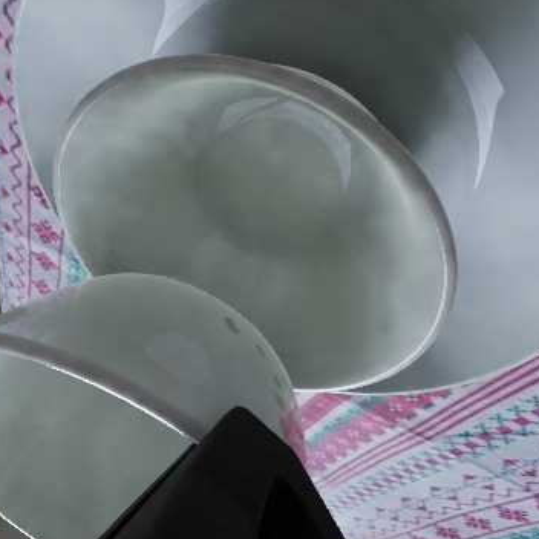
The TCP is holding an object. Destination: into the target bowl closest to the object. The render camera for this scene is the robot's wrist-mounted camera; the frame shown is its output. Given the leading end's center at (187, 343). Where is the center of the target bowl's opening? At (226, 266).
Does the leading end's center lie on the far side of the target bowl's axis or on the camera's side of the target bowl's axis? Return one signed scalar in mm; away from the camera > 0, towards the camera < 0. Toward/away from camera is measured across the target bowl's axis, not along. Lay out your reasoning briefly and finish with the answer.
Leading end at (187, 343), target bowl at (226, 266)
Gap along the axis ≈ 5.7 mm
Pushed straight in, it lands at (194, 329)
Its miss has a component of 70.2 px away from the camera
Scale that way ≈ 2.08 px/mm
Offset = 70.2 / 2.08 = 33.8 mm
So: 33.8

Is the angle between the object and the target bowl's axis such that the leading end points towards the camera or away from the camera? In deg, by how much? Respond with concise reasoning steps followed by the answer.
If it were straight, the object would be seen about 58° from end-on
It's seen about 53° from end-on
Its tail end leans 58 - 53 = 5° towards the camera, so its leading end points away from the camera
So: Away, 5 degrees
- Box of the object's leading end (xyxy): [111, 274, 271, 401]
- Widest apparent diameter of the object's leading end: 174 px
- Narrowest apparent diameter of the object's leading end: 106 px
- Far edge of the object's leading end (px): (164, 384)
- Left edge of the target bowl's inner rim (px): (61, 175)
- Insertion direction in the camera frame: [0.39, -0.64, 0.66]
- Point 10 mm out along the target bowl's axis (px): (211, 291)
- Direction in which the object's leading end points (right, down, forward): [0.37, -0.58, 0.72]
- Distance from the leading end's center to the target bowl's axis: 33.7 mm
